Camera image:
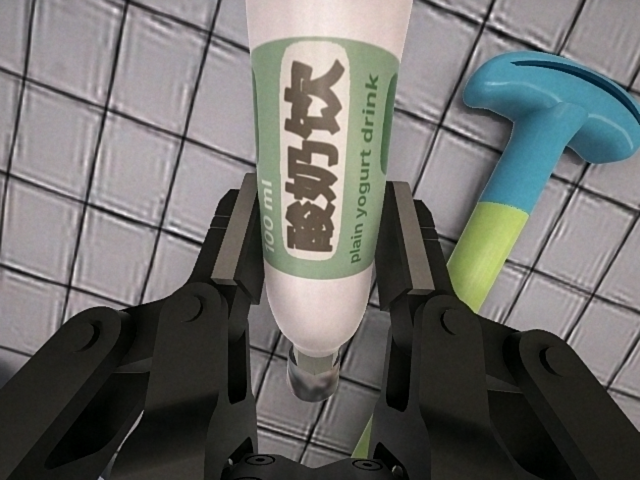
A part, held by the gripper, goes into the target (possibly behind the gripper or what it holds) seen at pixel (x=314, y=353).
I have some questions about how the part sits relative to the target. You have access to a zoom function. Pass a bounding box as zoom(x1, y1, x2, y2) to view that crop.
zoom(190, 210, 440, 460)
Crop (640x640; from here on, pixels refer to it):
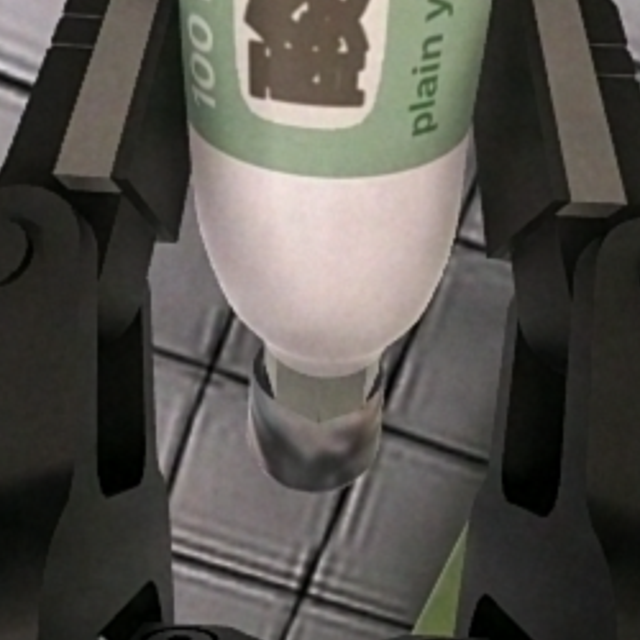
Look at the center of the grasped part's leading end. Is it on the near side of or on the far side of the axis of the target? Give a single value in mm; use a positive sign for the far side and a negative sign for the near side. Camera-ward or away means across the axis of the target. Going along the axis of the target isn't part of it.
-5.7
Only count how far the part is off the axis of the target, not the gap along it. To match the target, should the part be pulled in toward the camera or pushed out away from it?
Pushed out
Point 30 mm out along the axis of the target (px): (327, 214)
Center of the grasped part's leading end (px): (321, 368)
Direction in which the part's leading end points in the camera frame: [-0.04, 0.91, 0.42]
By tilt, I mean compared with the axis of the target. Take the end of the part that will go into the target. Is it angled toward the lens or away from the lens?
Away from the lens
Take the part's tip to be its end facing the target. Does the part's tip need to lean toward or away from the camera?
It needs to lean toward the camera.
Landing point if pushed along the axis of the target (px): (320, 387)
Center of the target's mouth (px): (318, 366)
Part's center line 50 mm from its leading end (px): (333, 121)
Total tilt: 17 deg
